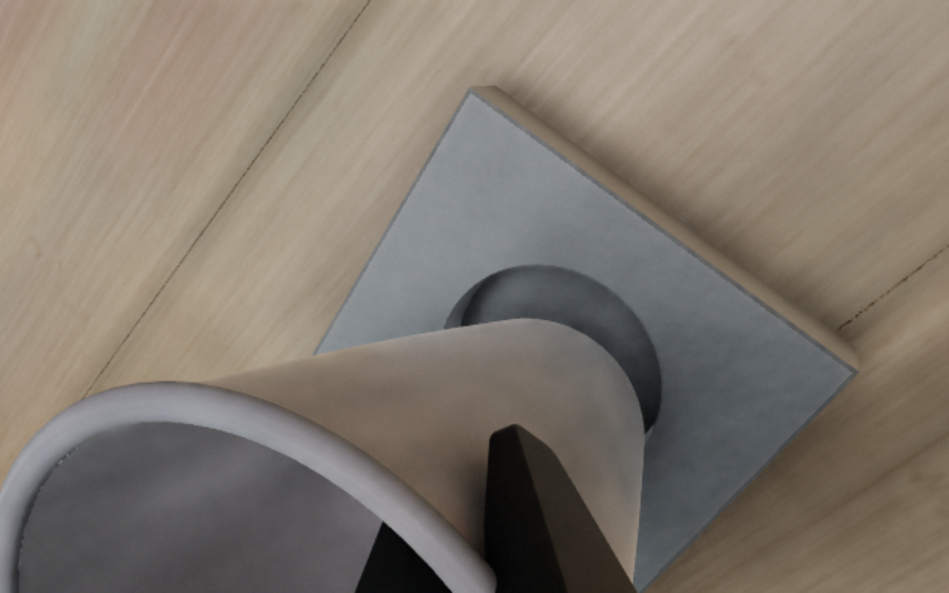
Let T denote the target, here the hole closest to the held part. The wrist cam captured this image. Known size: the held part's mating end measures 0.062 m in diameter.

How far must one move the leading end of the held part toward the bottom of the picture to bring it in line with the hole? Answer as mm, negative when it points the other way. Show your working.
Leading end at (540, 418), hole at (543, 378)
Gap along the axis ≈ 6.8 mm
Pushed straight in, it lands at (548, 409)
Its miss has a component of 30.2 px toward the bottom of the picture
Scale that way ≈ 3.45 px/mm
Offset = 30.2 / 3.45 = 8.8 mm
So: -8.8

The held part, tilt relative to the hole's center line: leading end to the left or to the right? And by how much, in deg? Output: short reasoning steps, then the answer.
Leading end at (540, 418)
50 mm back along its center line: (457, 507)
If it were straight, that would be at (469, 509)
The difference has a component of 12.8 px to the left
At about 4.48 px/mm, that's 12.8 / 4.48 = 2.9 mm
Its back end leans asin(2.9 / 50) = 3° that way, so its leading end points to the right
So: Right, 3 degrees

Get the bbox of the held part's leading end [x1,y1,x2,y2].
[446, 318, 645, 515]

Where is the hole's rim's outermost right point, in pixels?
(661, 394)

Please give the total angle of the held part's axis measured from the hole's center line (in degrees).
3 degrees
